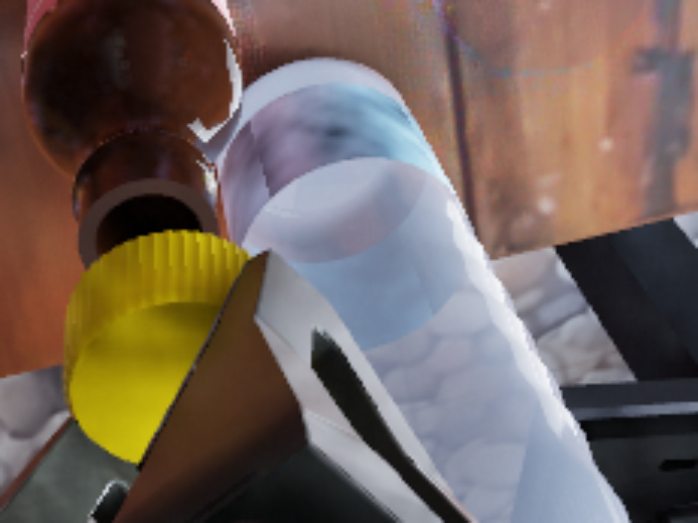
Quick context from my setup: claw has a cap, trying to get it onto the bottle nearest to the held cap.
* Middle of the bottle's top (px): (149, 239)
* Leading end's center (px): (173, 318)
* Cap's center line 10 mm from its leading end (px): (176, 366)
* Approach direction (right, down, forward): [-0.16, -0.40, 0.90]
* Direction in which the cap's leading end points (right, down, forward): [-0.13, -0.40, 0.91]
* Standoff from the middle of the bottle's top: 34 mm
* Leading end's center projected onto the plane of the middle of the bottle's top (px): (158, 189)
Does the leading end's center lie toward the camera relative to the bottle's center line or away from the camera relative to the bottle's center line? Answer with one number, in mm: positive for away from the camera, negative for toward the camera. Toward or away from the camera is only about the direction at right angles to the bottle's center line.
-10
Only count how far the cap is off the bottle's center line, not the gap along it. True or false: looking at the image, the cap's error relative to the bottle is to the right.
True
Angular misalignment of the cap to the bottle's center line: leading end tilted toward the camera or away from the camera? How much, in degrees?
0°
